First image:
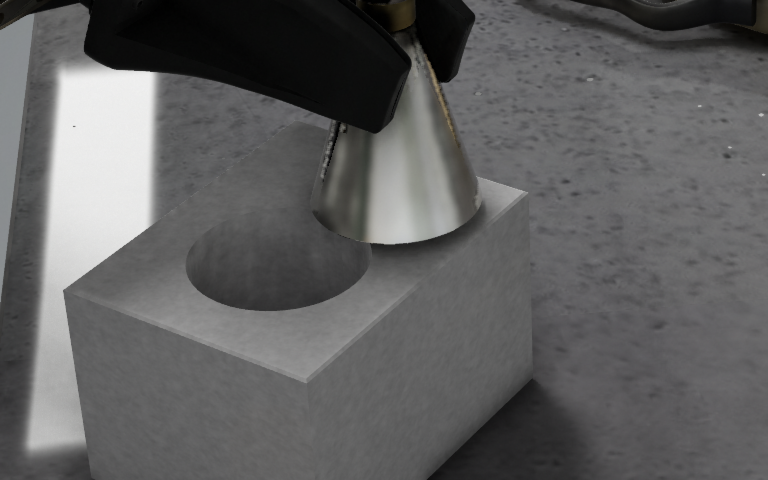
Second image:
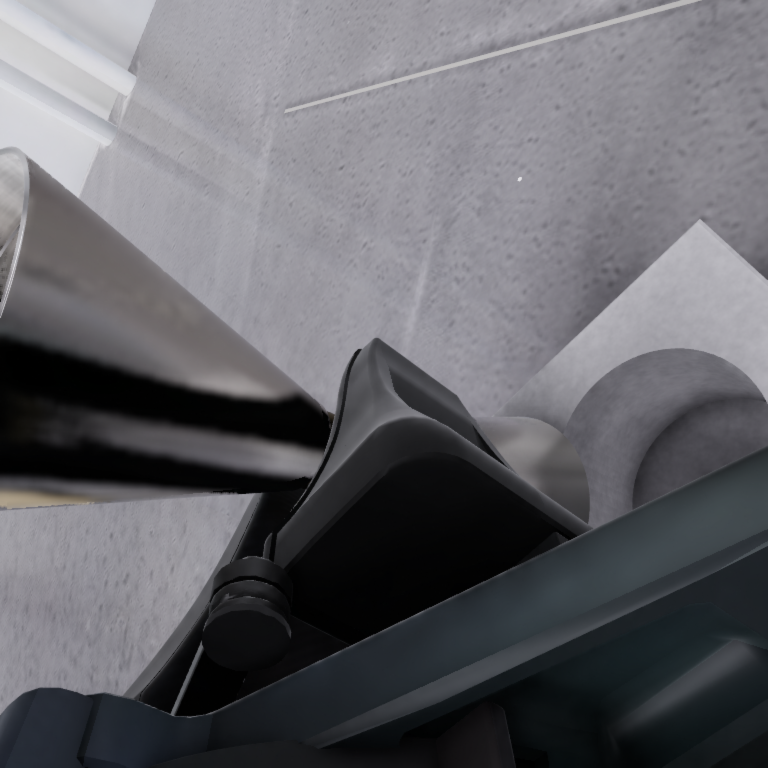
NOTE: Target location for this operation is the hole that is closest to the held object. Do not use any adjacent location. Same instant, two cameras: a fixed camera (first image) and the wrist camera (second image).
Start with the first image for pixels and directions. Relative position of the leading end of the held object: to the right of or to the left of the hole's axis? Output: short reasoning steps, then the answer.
Leading end at [396, 199], hole at [278, 257]
Gap along the axis ≈ 2.6 mm
Pushed straight in, it lands at [396, 208]
Its miss has a component of 121.5 px right
Scale that way ≈ 4.19 px/mm
Offset = 121.5 / 4.19 = 29.0 mm
Answer: right
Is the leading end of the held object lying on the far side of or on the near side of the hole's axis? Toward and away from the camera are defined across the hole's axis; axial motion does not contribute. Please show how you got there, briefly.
The first image: leading end at [396, 199], hole at [278, 257]
The second image: leading end at [503, 512], hole at [656, 457]
Let g be the gap along the axis, d the offset away from the first image's camera, and s the offset to the right in the first image
s ≈ 29.0 mm
In the first image it looks 11.5 mm out along the axis: 0.84 g + 0.55 d - 0.02 s = 11.5
In the second image it looks 25.5 mm across the axis (down is positive): 0.96 d + 0.28 s = 25.5
Solving: g = 2.5 mm, d = 18.1 mm
Answer: far side
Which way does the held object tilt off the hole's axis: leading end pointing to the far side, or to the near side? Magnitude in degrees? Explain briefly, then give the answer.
If it were straight, the held object would be seen about 58° from end-on
It's seen about 59° from end-on
Its rear end leans 59 - 58 = 1° to the far side, so its leading end points to the near side
Answer: 1 deg to the near side
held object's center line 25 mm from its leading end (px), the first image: [391, 108]
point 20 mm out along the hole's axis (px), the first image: [272, 185]
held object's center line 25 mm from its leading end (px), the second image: [424, 485]
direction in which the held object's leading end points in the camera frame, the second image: [0.70, 0.30, 0.65]
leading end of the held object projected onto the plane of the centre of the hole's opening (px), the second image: [510, 514]
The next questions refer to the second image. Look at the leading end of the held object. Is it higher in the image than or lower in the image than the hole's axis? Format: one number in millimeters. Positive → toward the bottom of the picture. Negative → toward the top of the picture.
22.3
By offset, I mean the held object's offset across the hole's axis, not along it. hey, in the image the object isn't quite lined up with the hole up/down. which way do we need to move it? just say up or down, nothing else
up
